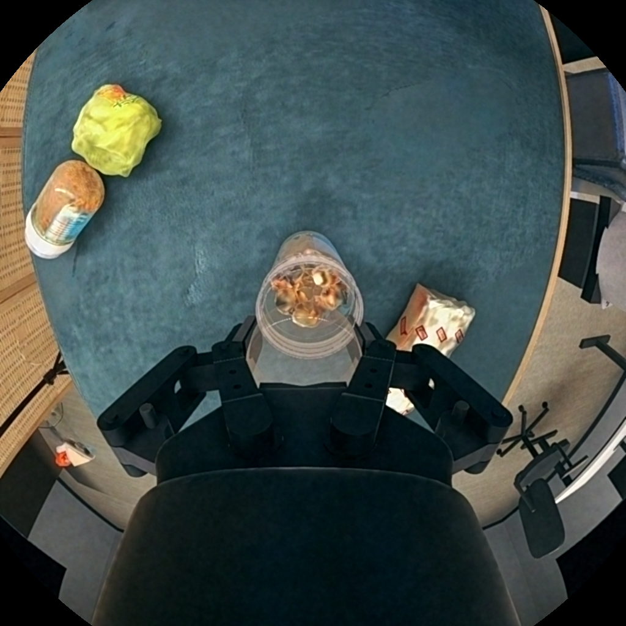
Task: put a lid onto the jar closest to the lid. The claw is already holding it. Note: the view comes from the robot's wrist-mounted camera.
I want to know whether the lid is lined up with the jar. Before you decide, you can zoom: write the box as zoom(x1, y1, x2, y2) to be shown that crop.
zoom(150, 220, 400, 470)
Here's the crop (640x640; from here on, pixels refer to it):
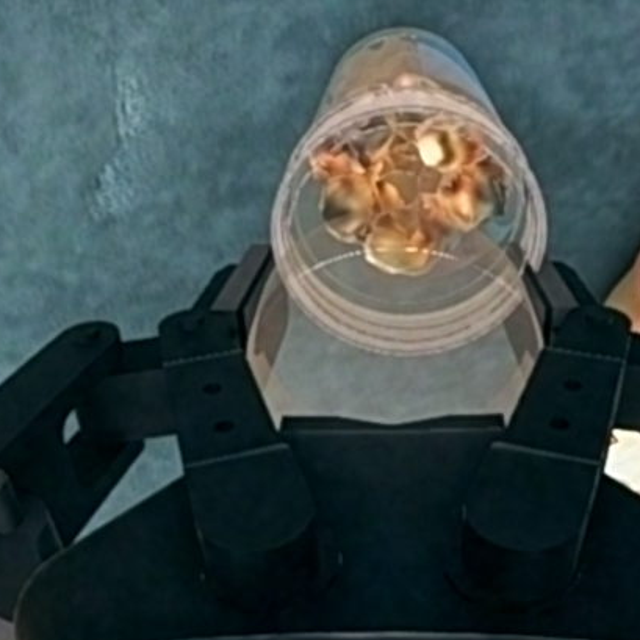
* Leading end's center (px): (394, 333)
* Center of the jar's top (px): (409, 242)
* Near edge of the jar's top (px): (407, 105)
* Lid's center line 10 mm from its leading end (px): (395, 363)
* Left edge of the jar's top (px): (270, 245)
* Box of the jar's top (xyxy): [270, 105, 548, 356]
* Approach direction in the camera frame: [-0.03, -0.43, 0.90]
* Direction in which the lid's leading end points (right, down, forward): [-0.04, -0.44, 0.90]
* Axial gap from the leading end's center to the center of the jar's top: 7 mm

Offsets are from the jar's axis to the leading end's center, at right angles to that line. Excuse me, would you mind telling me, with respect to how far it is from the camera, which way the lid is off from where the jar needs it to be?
Too far from the camera
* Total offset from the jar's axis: 17 mm
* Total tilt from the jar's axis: 0°
